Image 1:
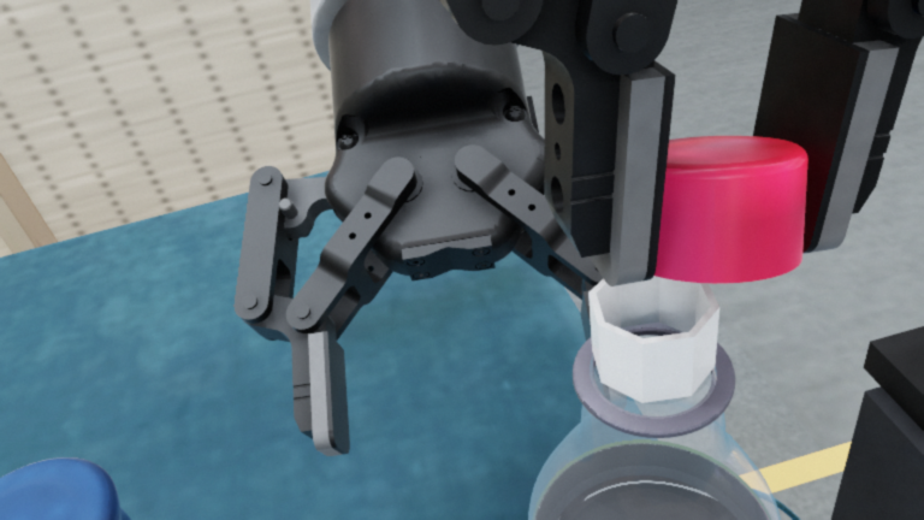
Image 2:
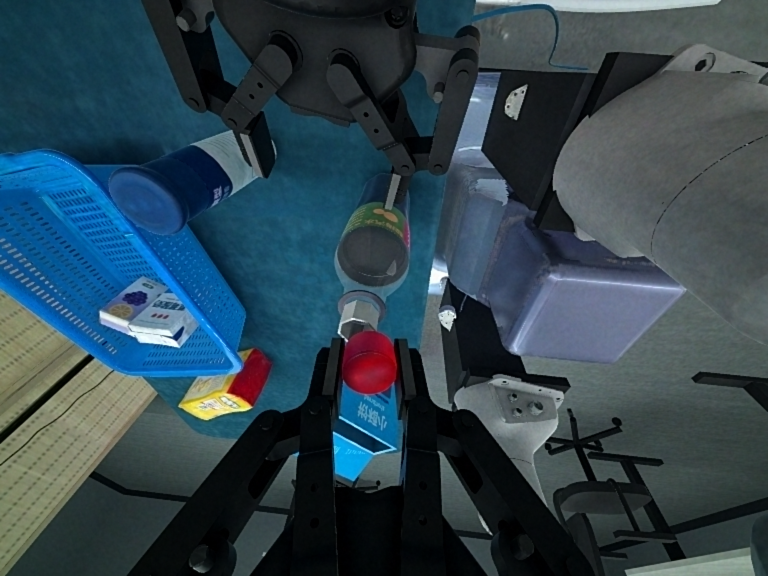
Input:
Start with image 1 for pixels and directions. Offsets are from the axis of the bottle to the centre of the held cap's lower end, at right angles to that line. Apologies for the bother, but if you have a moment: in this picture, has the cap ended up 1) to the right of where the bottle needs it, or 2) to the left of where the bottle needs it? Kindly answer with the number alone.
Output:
1
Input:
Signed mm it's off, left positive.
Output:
-10.1 mm
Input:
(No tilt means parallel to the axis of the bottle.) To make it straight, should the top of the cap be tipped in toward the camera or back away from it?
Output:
It should be tipped 20 degrees in toward the camera.
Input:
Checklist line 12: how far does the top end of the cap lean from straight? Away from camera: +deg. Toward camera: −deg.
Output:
20°
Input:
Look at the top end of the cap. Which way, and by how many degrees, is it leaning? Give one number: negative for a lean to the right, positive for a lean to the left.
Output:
+2°
